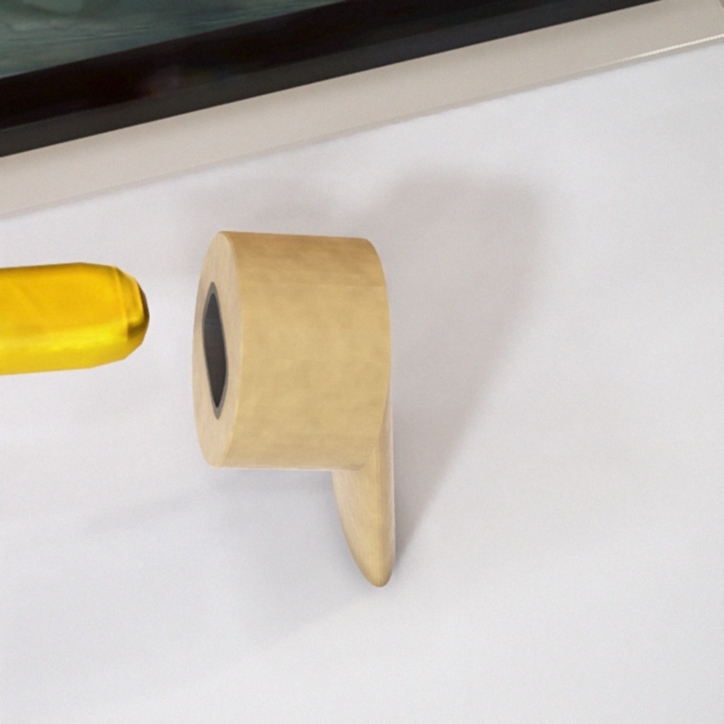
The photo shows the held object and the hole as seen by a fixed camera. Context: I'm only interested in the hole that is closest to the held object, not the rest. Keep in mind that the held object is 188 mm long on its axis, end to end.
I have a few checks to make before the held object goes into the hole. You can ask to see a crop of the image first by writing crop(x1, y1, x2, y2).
crop(0, 170, 310, 480)
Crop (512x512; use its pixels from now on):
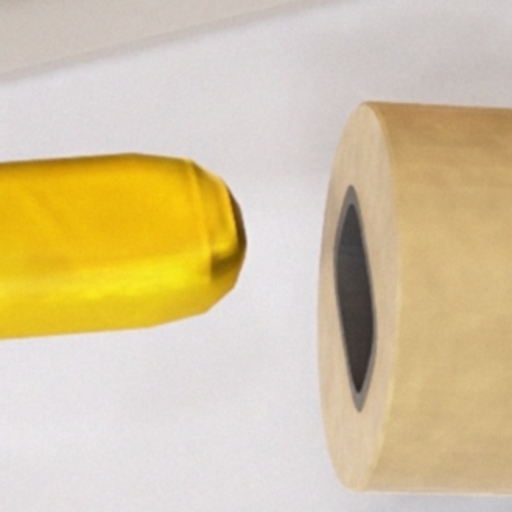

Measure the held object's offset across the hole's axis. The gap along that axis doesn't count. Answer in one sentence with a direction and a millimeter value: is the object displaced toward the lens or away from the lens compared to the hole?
It is displaced 4.8 mm toward the lens.

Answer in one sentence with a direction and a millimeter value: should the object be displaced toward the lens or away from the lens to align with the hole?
It should be displaced 4.8 mm away from the lens.

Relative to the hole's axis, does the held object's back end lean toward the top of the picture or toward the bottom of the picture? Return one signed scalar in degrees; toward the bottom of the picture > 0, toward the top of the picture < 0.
7

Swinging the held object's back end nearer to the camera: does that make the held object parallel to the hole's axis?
Yes

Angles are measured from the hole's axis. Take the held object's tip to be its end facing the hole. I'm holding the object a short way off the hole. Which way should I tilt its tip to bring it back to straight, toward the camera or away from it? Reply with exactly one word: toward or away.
away

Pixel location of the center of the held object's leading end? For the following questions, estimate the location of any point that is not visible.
[243, 231]

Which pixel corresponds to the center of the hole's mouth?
[354, 296]

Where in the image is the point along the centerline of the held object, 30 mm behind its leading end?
[38, 248]

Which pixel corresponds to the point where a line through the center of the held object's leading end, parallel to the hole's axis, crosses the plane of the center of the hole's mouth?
[363, 236]

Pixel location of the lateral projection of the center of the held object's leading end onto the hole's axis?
[235, 292]

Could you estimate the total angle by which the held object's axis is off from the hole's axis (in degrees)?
8 deg
